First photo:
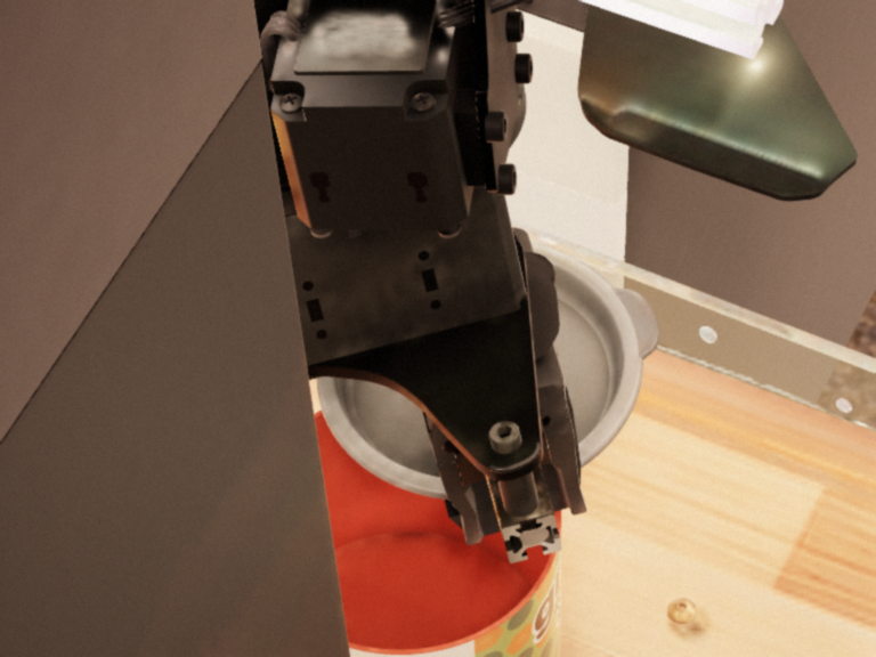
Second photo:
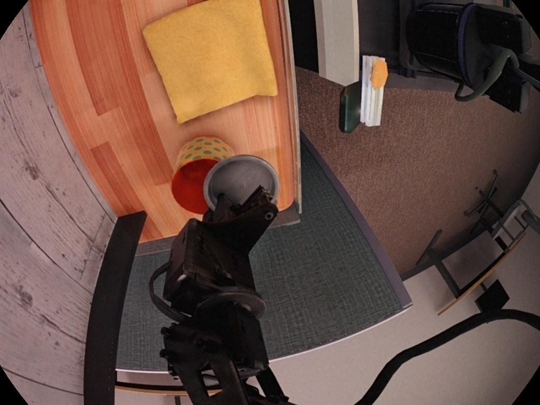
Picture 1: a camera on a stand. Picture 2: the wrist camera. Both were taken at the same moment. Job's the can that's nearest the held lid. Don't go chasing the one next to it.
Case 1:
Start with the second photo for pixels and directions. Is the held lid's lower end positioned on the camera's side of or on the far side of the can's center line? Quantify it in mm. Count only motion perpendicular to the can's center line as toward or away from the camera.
4.3 mm to the camera's side
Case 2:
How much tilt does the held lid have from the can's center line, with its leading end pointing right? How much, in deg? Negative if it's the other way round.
+0.7
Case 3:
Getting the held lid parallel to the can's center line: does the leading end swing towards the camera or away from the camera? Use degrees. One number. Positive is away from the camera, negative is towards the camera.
-4.0
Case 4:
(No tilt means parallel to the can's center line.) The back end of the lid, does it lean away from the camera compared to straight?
No
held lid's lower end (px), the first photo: (481, 382)
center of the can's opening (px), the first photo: (402, 517)
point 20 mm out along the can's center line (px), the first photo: (400, 461)
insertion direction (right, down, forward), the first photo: [0.02, 0.60, 0.80]
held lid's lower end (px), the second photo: (241, 186)
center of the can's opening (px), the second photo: (205, 189)
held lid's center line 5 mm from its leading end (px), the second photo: (241, 189)
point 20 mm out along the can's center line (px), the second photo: (205, 203)
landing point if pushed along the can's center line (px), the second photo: (240, 182)
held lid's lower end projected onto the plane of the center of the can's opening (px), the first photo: (481, 400)
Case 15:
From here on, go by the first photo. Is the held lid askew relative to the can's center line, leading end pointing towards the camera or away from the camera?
towards
